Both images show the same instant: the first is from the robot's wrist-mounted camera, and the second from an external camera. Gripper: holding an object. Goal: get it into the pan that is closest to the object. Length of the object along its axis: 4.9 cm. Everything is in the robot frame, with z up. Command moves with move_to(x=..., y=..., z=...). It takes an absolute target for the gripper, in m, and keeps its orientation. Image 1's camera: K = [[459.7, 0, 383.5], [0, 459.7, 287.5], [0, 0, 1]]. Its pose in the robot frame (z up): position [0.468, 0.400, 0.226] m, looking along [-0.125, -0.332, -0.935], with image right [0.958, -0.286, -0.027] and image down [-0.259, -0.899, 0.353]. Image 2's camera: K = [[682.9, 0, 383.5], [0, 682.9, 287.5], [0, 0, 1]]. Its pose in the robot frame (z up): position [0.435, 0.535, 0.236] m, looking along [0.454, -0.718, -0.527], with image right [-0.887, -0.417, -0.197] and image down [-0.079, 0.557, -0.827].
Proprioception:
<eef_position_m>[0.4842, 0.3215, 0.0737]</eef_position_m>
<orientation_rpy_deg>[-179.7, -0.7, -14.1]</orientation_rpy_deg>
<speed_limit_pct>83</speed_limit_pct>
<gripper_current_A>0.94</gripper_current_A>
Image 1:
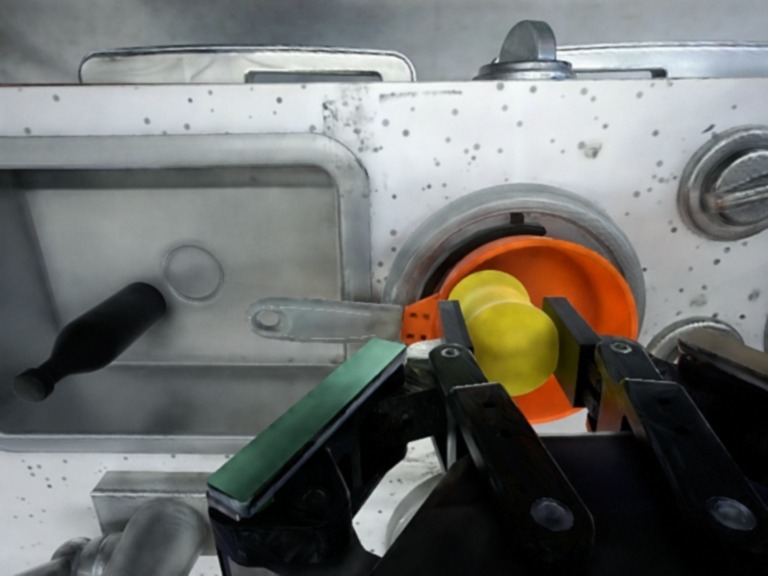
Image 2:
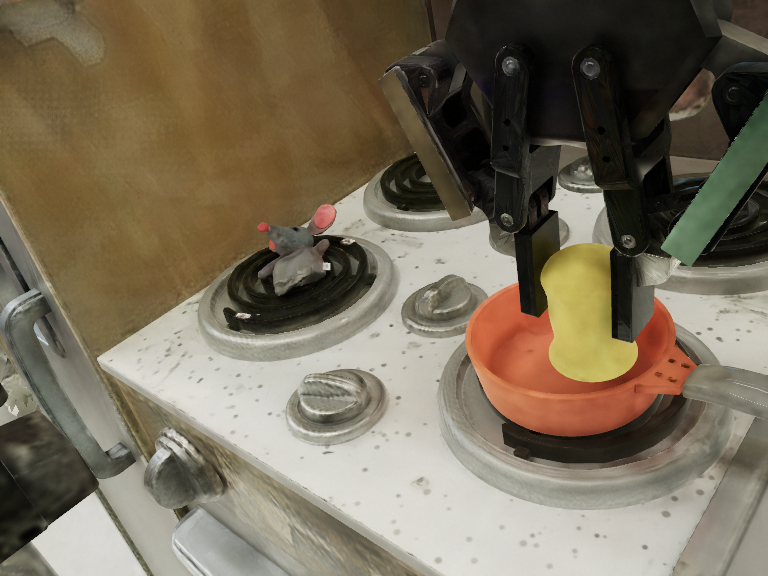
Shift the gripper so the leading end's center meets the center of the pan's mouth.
move_to(x=0.4999, y=0.3005, z=0.0673)
